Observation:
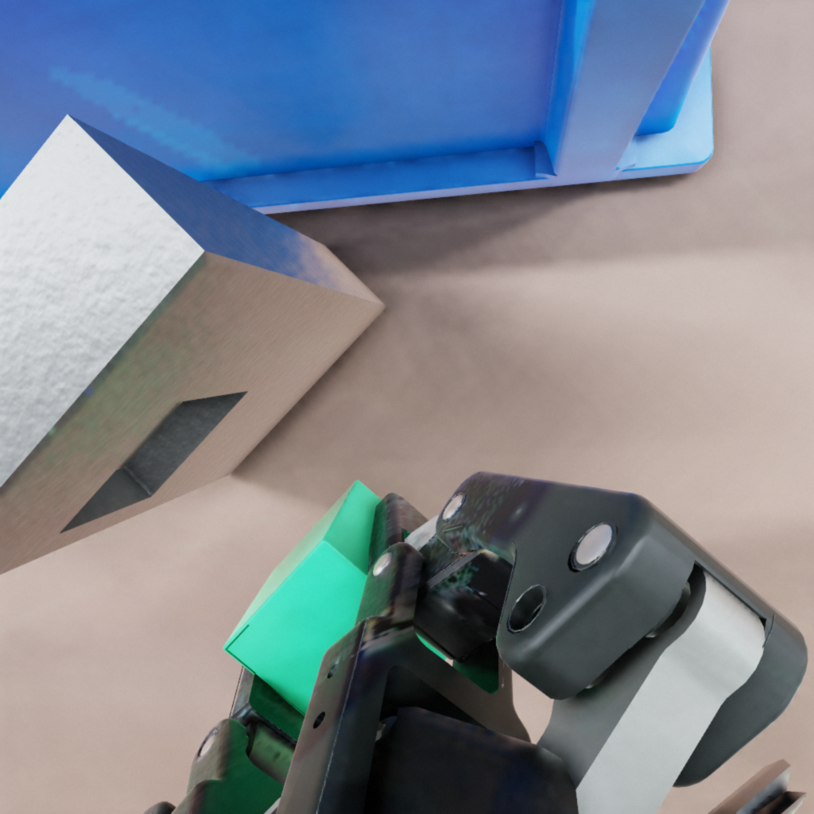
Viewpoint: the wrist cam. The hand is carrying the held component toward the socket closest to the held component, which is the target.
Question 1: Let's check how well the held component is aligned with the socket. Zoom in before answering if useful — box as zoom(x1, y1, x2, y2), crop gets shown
zoom(0, 210, 450, 660)
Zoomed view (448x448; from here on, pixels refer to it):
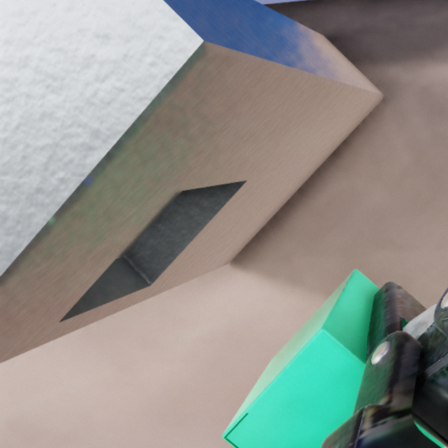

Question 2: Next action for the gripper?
Swing the held component's rear end 5° left and 6° towards the camera, pivoting on its leading end. Twist it 6° clockwise, as seen from its rear end. Move the held component 0.5 cm left and 0.3 cm towards the camera. Then guide it straight in.

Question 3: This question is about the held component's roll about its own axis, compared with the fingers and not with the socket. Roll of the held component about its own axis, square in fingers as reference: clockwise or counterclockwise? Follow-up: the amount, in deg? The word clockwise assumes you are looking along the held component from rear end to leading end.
6° counterclockwise

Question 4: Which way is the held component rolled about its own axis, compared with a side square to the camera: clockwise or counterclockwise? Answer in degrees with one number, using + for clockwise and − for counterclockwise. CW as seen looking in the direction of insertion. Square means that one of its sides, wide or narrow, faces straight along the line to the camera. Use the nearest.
-30

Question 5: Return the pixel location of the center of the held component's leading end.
(292, 346)

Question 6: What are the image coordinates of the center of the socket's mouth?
(161, 244)

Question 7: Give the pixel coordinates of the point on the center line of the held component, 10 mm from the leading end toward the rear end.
(326, 374)

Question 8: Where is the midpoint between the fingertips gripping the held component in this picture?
(362, 370)

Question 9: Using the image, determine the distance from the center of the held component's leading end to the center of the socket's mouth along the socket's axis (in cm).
3.7

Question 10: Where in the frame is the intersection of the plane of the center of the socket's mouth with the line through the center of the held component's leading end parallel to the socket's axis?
(180, 232)

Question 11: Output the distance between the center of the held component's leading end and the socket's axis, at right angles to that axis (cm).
0.6
